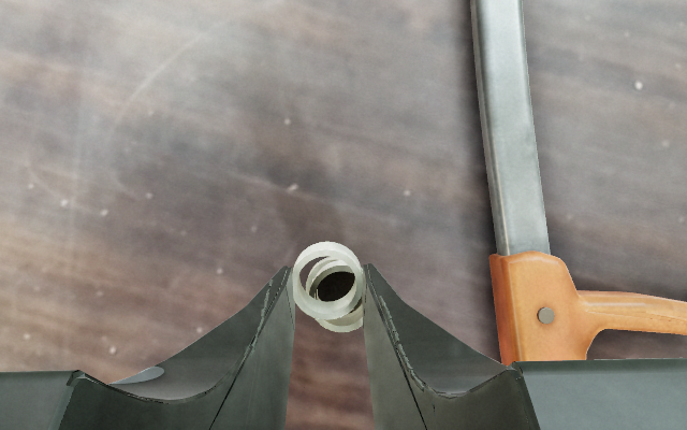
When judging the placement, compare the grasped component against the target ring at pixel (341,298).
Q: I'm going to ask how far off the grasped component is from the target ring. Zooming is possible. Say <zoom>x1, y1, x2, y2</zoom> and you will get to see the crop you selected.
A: <zoom>220, 170, 400, 350</zoom>
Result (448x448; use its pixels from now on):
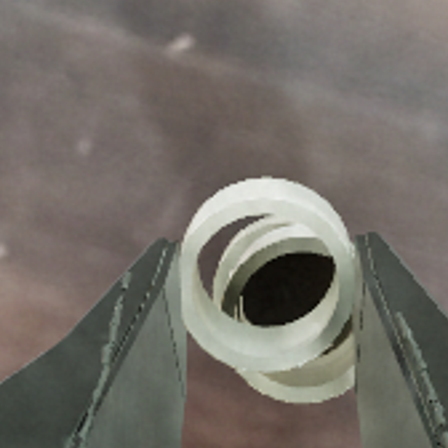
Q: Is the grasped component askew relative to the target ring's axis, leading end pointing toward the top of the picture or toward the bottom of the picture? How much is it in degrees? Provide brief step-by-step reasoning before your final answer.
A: Leading end at [266, 260]
10 mm back along its center line: [265, 285]
If it were straight, that would be at [266, 270]
The difference has a component of 14.9 px toward the bottom of the picture
At about 8.64 px/mm, that's 14.9 / 8.64 = 1.7 mm
Its back end leans asin(1.7 / 10) = 10° that way, so its leading end points toward the top of the picture
Answer: up, 10°
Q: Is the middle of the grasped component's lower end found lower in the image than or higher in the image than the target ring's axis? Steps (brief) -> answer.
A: Leading end at [266, 260], target ring at [302, 319]
Gap along the axis ≈ 2.6 mm
Pushed straight on, it lands at [266, 258]
Its miss has a component of 61.3 px toward the top of the picture
Scale that way ≈ 7.94 px/mm
Offset = 61.3 / 7.94 = 7.7 mm
Answer: higher
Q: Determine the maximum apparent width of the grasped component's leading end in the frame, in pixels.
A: 171 px
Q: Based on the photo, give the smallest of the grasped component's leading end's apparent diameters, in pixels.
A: 164 px
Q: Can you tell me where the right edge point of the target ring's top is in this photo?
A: [386, 319]
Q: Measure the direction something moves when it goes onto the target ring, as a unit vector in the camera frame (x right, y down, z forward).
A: [-0.03, 0.01, 1.00]
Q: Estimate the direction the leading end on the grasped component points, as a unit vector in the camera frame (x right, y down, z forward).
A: [-0.01, -0.16, 0.99]
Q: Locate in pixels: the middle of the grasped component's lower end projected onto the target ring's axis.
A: [303, 323]
